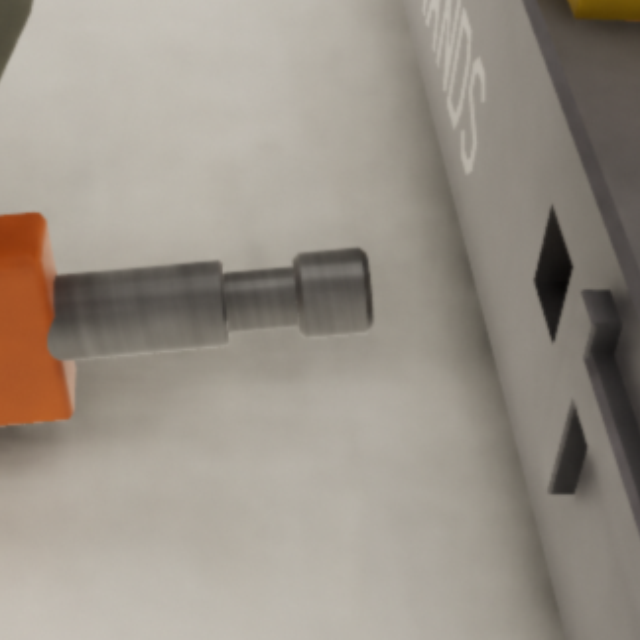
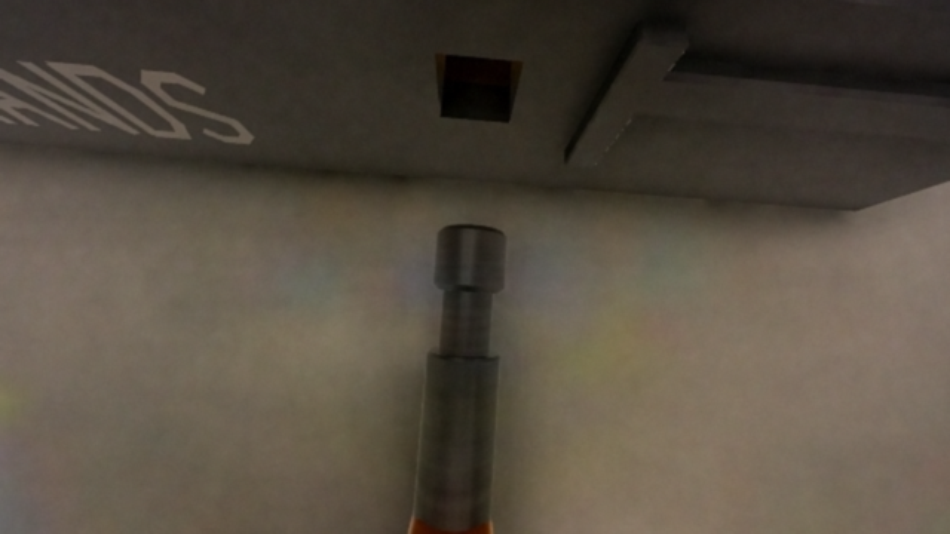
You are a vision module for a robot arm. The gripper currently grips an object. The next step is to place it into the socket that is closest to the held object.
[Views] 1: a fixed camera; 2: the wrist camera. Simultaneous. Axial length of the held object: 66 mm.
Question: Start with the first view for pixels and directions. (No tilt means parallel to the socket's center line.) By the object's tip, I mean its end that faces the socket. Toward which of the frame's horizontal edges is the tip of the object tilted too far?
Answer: Toward the top edge
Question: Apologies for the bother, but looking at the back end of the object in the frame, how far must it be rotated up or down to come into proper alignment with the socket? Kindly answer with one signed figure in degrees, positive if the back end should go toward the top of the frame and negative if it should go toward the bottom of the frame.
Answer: +6°
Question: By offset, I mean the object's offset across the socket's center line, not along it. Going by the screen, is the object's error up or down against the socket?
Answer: The error is down on the screen.
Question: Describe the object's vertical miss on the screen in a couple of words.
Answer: Too far down
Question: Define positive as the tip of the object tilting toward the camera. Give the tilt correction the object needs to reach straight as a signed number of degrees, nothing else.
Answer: -5
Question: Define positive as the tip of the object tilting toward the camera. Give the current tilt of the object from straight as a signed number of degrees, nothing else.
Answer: 5
